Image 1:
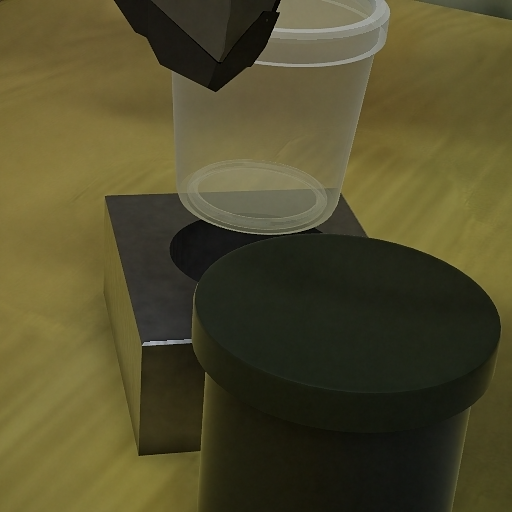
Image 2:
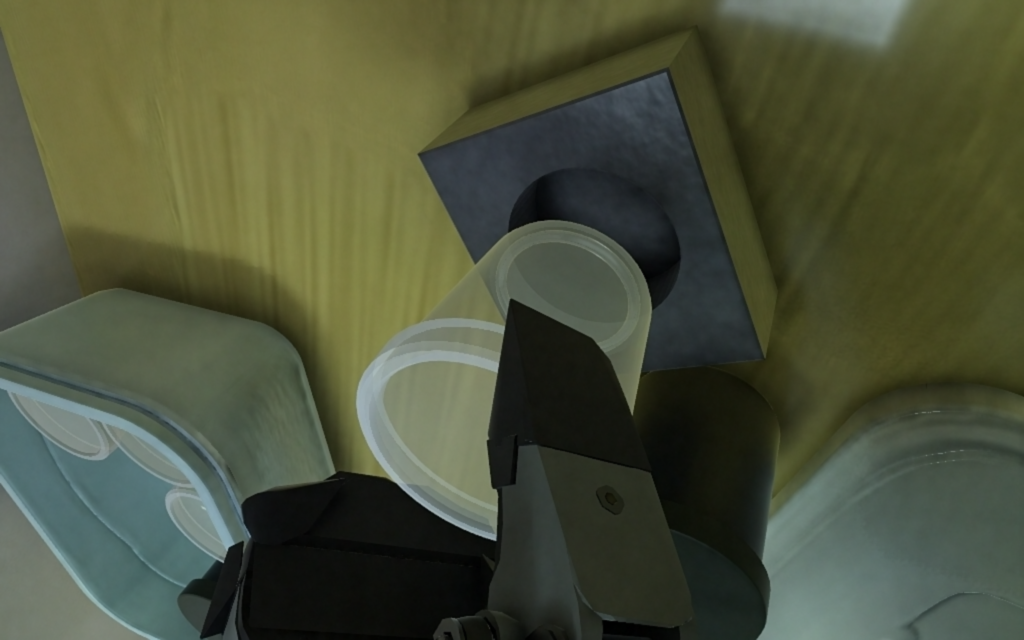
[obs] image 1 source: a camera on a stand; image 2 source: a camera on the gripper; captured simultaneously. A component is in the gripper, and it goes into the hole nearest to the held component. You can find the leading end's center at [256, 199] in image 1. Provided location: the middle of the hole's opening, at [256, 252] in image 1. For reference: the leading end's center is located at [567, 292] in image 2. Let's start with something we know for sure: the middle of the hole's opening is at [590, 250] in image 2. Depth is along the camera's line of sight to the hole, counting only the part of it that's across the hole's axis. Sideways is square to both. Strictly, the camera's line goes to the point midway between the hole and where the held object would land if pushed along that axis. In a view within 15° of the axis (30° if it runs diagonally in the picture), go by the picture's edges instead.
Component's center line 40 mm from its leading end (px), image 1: [270, 61]
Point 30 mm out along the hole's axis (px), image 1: [263, 155]
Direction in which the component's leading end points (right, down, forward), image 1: [-0.09, 0.87, 0.49]
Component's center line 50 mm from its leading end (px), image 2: [495, 430]
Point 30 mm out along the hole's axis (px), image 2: [554, 313]
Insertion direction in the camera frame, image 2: [0.38, -0.58, 0.72]
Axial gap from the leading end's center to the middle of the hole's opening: 18 mm
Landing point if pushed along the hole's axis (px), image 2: [588, 256]
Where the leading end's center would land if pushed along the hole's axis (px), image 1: [252, 255]
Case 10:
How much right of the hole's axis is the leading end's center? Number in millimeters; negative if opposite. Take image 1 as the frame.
-1
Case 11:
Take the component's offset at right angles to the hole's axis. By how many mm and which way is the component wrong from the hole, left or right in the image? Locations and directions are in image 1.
1 mm left
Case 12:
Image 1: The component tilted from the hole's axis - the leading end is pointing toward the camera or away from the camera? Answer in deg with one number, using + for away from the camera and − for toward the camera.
+1.0
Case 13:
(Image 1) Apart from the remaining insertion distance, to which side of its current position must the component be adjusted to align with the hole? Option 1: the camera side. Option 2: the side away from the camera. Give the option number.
2
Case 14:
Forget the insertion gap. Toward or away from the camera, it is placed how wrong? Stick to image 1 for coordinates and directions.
Too much toward the camera
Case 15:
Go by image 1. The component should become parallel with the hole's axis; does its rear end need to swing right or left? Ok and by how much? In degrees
Left, 1.2°
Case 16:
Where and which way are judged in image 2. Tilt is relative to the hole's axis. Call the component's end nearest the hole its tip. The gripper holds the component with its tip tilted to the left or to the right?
The tip is tilted to the left.
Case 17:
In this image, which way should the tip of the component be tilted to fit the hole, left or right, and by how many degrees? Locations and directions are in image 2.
Right, 1.6 degrees
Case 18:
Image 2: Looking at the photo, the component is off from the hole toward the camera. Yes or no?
No
